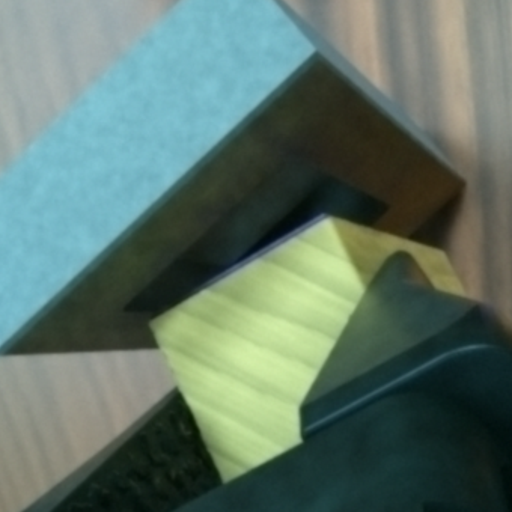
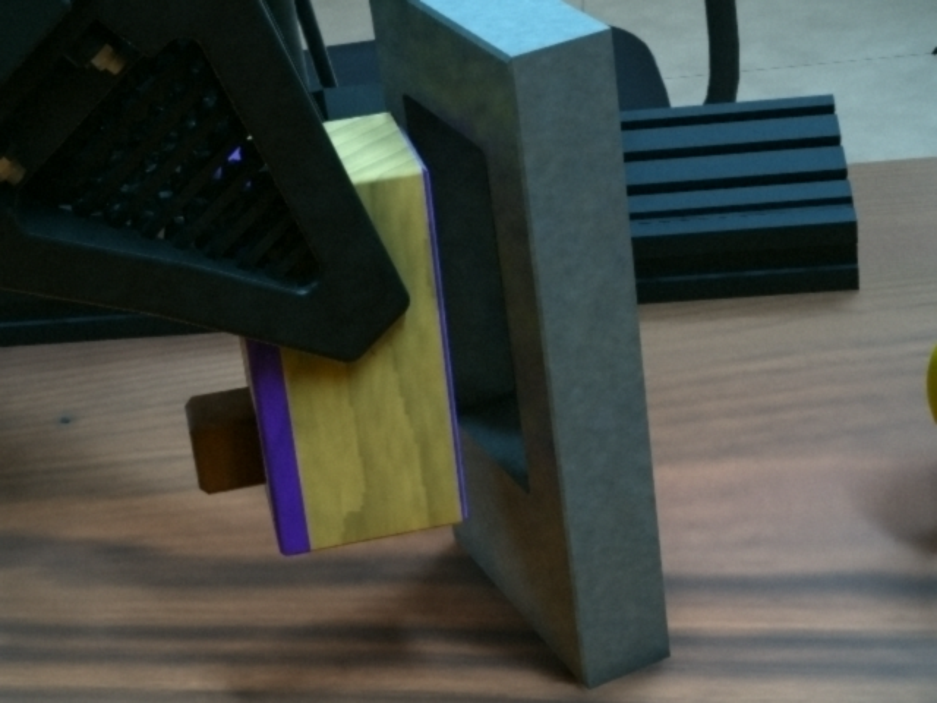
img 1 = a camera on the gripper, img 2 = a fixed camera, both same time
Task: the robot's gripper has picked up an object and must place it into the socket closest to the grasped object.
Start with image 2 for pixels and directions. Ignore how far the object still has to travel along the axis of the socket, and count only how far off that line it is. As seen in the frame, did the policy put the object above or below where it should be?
Below
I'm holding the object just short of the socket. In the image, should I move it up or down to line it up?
up
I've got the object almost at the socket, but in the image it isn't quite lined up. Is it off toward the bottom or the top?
bottom
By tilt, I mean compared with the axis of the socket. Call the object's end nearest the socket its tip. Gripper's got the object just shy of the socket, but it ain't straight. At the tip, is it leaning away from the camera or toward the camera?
Toward
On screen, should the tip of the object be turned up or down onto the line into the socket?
up
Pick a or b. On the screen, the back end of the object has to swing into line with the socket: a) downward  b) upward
a
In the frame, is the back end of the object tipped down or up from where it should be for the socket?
up
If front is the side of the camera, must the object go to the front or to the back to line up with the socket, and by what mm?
To the back, 1.2 mm.
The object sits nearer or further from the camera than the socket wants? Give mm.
Nearer, 1.2 mm.
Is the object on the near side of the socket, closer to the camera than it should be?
Yes
